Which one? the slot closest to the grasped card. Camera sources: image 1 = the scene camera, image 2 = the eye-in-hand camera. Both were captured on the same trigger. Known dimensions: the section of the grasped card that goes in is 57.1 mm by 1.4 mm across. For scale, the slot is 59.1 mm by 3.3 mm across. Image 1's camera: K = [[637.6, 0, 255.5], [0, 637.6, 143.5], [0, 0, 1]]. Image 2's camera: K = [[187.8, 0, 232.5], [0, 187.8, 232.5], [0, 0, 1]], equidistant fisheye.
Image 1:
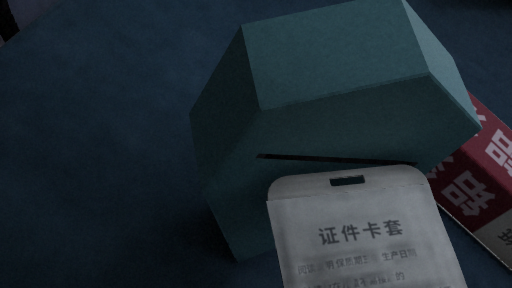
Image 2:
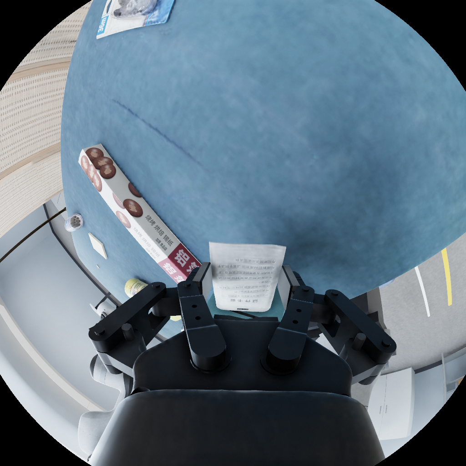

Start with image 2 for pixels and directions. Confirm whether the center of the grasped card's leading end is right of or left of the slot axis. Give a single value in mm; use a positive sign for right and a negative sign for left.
0
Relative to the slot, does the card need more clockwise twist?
Yes.
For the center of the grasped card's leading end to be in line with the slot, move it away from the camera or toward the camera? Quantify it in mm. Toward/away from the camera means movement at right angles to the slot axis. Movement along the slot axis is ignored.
2 mm toward
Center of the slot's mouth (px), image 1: (342, 160)
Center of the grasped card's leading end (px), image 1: (343, 170)
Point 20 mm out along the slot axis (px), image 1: (357, 213)
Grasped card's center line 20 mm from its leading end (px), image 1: (358, 223)
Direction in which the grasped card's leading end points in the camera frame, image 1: [-0.18, -0.85, 0.50]
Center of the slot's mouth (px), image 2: (242, 313)
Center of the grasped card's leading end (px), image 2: (242, 310)
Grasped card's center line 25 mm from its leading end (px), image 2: (243, 298)
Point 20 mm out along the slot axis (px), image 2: (243, 304)
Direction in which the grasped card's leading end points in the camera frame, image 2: [0.01, 0.79, 0.61]
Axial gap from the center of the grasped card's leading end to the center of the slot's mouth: 3 mm
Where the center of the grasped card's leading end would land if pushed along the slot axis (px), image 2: (242, 312)
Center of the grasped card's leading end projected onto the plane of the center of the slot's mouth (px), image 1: (341, 162)
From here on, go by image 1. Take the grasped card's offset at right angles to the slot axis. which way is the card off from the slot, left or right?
left
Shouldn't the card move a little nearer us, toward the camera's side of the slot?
Yes
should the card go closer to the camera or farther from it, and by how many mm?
closer to the camera, 2 mm
